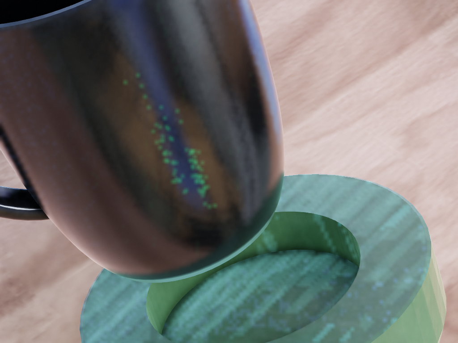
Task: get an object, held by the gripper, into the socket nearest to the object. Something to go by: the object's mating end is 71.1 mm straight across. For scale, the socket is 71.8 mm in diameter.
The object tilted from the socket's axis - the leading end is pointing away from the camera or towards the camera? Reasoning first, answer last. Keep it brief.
If it were straight, the object would be seen about 58° from end-on
It's seen about 57° from end-on
Its back end leans 58 - 57 = 1° towards the camera, so its leading end points away from the camera
Final answer: Away
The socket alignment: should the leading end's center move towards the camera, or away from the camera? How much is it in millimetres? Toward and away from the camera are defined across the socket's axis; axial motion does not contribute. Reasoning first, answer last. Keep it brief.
Leading end at (190, 220), socket at (252, 277)
Gap along the axis ≈ 38.7 mm
Pushed straight in, it lands at (225, 318)
Its miss has a component of 30.3 px towards the camera
Scale that way ≈ 1.79 px/mm
Offset = 30.3 / 1.79 = 16.9 mm
Final answer: Away, 16.9 mm
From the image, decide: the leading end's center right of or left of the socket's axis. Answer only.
Left
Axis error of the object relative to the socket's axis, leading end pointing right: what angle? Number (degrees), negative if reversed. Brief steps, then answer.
Leading end at (190, 220)
50 mm back along its center line: (130, 89)
If it were straight, that would be at (141, 82)
The difference has a component of 12.5 px left
At about 3.46 px/mm, that's 12.5 / 3.46 = 3.6 mm
Its back end leans asin(3.6 / 50) = 4° that way, so its leading end points right
Final answer: 4
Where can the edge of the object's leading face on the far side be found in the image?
(174, 173)
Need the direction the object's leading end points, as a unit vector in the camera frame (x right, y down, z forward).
[0.34, 0.78, 0.53]
